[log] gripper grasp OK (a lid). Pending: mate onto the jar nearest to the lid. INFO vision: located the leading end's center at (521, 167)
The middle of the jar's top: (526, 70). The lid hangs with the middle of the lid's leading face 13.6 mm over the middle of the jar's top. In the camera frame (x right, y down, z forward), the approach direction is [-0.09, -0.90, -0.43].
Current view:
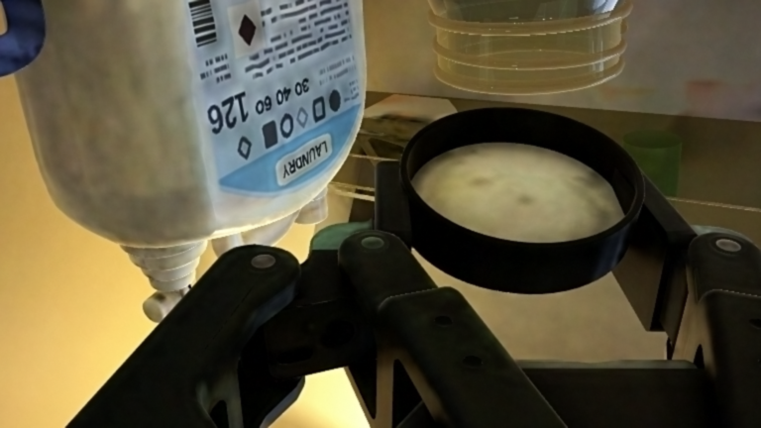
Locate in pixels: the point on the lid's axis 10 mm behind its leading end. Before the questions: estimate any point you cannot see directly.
(514, 204)
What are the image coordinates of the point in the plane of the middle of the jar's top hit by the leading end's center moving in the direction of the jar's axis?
(520, 105)
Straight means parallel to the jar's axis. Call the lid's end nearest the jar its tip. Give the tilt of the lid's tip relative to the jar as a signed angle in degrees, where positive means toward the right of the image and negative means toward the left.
+9°
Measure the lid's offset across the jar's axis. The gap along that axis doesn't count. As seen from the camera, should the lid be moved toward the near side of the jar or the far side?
far
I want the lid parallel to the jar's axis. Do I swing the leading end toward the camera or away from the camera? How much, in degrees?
away, 13°
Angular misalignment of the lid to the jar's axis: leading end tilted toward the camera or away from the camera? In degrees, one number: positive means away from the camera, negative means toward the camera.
-13
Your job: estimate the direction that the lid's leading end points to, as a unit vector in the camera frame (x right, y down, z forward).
[0.03, -0.77, -0.63]
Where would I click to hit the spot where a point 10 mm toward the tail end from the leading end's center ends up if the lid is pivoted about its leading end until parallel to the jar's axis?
(521, 210)
